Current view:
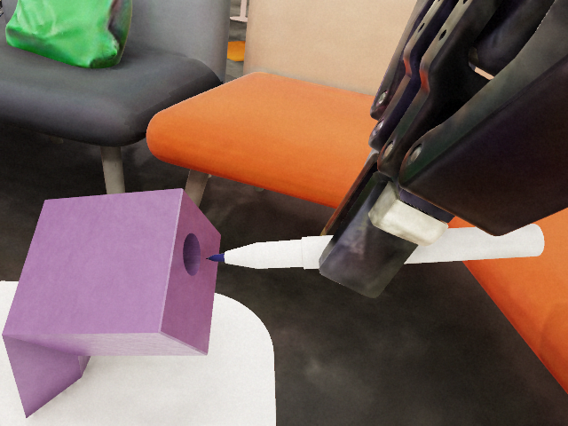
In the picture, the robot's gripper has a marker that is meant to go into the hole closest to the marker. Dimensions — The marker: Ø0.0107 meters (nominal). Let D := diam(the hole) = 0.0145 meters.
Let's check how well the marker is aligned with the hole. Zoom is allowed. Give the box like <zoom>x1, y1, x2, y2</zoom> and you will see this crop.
<zoom>180, 210, 340, 370</zoom>
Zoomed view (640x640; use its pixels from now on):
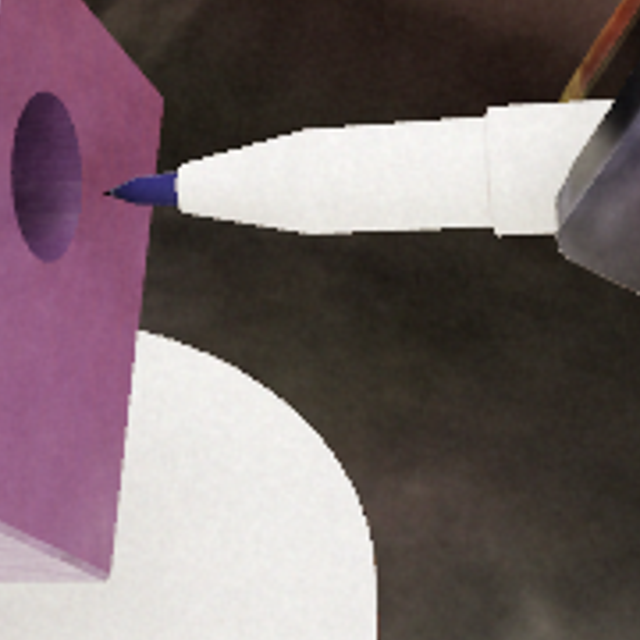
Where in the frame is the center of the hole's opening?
(48, 176)
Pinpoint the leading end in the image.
(102, 193)
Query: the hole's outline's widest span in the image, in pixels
171
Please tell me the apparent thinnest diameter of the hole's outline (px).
71
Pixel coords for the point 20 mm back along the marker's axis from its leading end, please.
(332, 180)
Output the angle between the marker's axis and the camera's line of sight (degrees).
74
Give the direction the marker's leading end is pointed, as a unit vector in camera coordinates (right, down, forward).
[-0.99, 0.07, 0.10]
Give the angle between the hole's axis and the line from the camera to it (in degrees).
66
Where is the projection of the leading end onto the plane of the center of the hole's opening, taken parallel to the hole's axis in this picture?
(60, 195)
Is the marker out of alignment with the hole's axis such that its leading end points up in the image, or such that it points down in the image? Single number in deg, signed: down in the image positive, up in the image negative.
0
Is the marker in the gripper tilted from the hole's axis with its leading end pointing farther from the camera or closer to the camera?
closer
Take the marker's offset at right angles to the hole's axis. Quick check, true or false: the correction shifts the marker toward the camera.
True
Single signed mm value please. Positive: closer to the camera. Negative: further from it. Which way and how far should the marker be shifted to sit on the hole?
2.3
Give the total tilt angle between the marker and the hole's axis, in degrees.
6
